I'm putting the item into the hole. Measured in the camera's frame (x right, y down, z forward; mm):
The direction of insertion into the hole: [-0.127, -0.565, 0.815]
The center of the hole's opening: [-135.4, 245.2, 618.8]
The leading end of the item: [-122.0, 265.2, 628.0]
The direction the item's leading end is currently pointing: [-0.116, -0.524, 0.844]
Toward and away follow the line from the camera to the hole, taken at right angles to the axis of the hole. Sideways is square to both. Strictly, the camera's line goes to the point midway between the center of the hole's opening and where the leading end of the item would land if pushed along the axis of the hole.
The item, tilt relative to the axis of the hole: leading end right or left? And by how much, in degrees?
1° right
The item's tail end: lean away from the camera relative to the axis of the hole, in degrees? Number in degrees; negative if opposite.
-3
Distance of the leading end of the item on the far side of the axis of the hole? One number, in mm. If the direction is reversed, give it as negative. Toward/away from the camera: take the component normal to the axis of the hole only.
19.6
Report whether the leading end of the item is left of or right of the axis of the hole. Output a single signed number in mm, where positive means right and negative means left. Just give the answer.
15.8
